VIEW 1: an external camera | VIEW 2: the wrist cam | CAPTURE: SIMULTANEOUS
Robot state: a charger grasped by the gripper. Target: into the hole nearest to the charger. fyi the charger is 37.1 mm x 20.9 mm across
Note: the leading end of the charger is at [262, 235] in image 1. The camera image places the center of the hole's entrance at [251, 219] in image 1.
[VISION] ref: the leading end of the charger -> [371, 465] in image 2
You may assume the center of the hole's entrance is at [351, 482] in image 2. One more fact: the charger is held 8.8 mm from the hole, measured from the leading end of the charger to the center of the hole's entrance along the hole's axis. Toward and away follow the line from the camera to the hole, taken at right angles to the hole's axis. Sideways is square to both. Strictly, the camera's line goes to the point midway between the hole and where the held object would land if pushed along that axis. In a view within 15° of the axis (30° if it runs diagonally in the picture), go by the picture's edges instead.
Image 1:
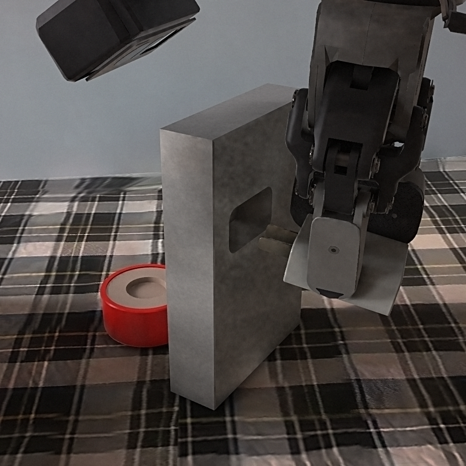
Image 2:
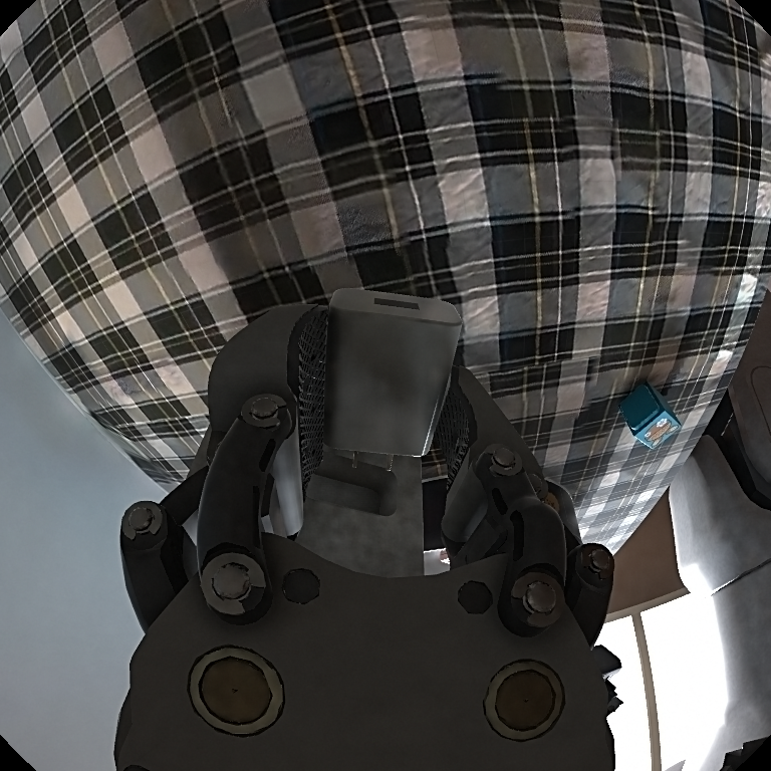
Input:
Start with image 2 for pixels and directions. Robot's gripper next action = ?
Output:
Tilt the charger's back end 18° right and 4° closer to the camera, pivoting on its leading end. Move the charger 2.5 mm left and 5.6 mm closer to the camera. Then slide it straight in.
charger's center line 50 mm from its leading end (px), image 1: [369, 269]
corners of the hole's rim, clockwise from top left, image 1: [229, 211], [272, 183], [271, 225], [228, 257]
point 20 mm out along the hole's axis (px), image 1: [289, 229]
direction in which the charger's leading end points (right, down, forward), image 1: [-0.94, -0.30, 0.17]
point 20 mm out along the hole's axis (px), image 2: [369, 455]
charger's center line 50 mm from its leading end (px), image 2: [389, 346]
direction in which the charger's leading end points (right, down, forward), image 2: [-0.13, 0.84, 0.52]
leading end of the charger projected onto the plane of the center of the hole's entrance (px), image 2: [363, 476]
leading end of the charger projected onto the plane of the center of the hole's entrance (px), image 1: [246, 230]
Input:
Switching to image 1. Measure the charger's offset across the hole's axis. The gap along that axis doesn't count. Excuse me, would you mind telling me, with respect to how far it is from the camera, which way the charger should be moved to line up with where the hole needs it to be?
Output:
Farther from the camera
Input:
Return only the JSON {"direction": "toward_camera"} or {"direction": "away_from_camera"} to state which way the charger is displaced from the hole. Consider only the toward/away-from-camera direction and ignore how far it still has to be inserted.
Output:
{"direction": "toward_camera"}
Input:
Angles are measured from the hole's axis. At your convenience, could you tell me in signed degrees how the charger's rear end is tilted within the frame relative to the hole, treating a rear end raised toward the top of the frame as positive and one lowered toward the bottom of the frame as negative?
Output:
-2°
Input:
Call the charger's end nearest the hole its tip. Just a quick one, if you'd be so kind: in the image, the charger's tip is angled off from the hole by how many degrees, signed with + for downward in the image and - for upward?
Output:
-2°
